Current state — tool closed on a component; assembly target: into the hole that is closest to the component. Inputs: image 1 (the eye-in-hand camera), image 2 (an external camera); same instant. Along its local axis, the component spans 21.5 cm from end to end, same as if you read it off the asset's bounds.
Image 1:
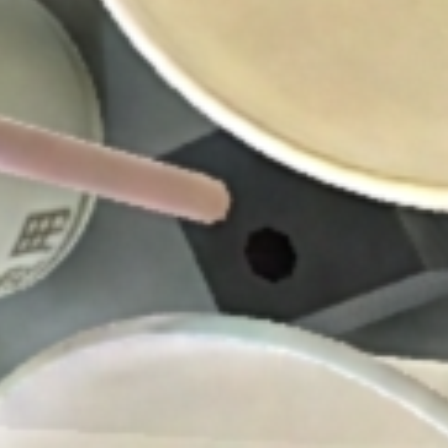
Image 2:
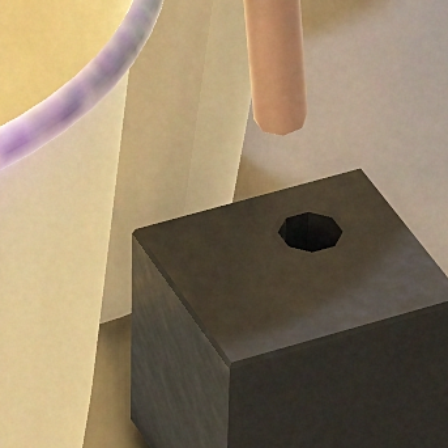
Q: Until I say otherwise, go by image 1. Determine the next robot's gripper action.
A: Swing the component's back end 7.0° toward the bottom of the picture and 5.9° further from the camera, pivoting on its leading end. Move the component 6.8 mm toward the bottom of the picture and 4.7 mm further from the camera. Then guide it straight in.
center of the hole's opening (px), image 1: (270, 254)
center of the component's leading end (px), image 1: (208, 199)
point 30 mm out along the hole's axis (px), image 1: (139, 259)
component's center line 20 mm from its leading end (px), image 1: (129, 178)
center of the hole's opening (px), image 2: (310, 232)
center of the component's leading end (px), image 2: (281, 118)
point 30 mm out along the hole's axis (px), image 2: (320, 5)
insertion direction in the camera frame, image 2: [-0.02, 0.76, 0.64]
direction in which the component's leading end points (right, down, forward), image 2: [0.07, 0.67, 0.74]
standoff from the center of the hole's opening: 20.7 mm
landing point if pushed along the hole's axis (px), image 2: (275, 273)
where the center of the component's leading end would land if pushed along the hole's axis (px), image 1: (296, 199)

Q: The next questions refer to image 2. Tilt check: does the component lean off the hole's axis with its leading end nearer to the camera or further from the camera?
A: further

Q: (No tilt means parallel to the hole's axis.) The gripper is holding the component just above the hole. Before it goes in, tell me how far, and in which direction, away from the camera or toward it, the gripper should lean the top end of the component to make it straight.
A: 7.9 degrees, away from the camera

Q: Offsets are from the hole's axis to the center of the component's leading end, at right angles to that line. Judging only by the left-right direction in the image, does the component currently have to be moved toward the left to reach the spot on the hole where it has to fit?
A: No
